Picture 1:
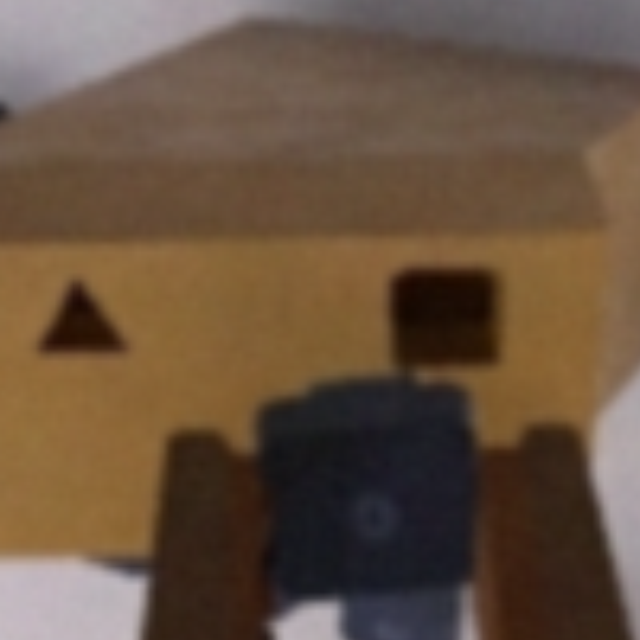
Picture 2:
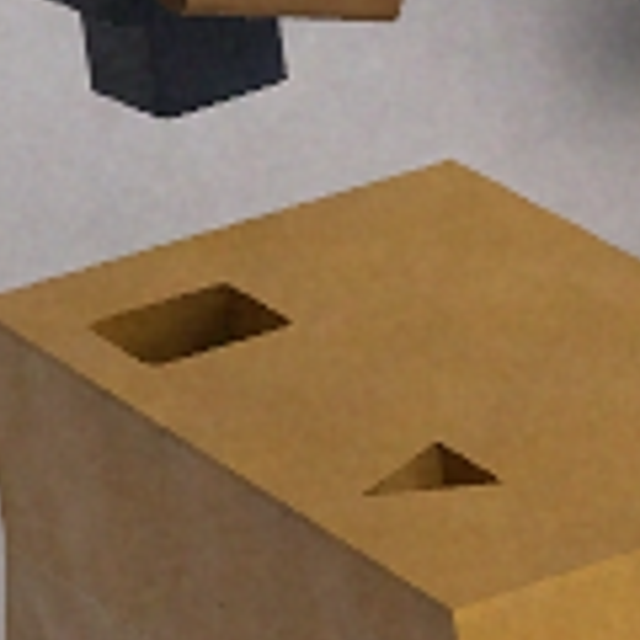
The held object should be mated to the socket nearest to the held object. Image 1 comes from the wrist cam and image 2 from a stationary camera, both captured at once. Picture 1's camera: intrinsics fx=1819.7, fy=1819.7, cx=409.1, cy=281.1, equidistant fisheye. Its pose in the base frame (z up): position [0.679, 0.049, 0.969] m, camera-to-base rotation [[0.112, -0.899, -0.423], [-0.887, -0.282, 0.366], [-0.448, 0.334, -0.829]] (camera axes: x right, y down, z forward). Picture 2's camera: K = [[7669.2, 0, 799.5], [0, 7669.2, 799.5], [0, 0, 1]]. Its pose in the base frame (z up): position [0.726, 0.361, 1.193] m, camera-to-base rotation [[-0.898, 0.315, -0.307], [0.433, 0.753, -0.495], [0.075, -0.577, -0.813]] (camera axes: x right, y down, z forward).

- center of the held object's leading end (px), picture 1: (366, 424)
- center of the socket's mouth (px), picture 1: (447, 320)
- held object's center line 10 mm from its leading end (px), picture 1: (373, 500)
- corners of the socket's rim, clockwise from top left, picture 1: (392, 272), (505, 269), (501, 366), (391, 369)
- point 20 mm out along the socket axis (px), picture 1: (471, 452)
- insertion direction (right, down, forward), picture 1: [-0.07, -0.48, 0.87]
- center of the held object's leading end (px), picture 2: (189, 83)
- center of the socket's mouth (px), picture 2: (188, 324)
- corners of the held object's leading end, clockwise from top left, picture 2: (86, 88), (212, 46), (293, 78), (165, 121)
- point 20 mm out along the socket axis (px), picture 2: (139, 2)
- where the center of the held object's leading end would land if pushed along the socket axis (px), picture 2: (231, 364)
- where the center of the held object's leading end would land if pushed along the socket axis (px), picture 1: (356, 311)

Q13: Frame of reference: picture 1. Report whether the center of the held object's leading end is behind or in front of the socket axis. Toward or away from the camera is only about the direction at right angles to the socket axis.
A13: in front

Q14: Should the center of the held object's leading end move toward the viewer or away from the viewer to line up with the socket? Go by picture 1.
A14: away

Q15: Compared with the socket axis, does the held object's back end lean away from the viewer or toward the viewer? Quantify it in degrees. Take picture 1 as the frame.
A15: 0°

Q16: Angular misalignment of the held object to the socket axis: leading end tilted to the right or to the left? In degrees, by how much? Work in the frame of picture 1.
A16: 0°

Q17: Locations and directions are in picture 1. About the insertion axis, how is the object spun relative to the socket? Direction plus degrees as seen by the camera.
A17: CCW 6°

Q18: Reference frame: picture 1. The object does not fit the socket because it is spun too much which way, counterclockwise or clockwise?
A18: counterclockwise

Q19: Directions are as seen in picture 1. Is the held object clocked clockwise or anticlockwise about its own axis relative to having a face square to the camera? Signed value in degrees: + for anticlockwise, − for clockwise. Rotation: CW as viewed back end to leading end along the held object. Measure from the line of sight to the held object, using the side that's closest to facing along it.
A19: 2
